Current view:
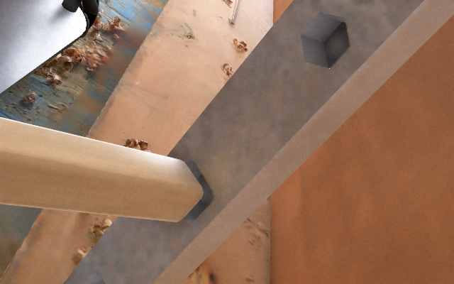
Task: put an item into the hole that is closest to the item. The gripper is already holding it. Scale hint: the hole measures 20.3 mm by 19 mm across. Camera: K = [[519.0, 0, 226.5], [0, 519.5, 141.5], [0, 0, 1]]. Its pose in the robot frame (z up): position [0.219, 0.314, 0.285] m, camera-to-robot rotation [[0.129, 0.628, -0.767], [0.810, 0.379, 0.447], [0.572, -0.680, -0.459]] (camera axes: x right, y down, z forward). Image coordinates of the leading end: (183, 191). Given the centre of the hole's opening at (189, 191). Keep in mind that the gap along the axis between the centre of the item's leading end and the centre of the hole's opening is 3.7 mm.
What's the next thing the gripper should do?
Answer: Tilt the item's rear end 9.0° down in the image and 5.3° farther from the camera, pivoting on its leading end. Turn it 6.1° clockwise, as seen from its rear end. Then guide it straight in.

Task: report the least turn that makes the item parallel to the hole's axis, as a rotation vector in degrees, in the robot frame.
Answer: [8, 5, 4]
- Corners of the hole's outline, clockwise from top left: (191, 156), (216, 197), (188, 226), (165, 186)
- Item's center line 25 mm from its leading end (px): (137, 183)
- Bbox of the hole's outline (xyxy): [165, 156, 216, 226]
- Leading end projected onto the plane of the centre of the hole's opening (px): (189, 190)
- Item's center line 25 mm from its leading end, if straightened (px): (133, 195)
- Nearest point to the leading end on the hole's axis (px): (183, 192)
